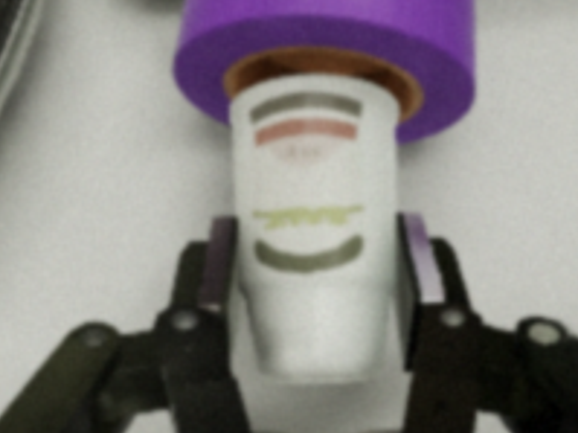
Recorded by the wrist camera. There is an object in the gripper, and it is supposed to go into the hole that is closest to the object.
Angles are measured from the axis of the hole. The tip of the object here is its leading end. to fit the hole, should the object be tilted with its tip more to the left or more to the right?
right

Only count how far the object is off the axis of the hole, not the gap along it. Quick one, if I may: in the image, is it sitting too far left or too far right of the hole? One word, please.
left
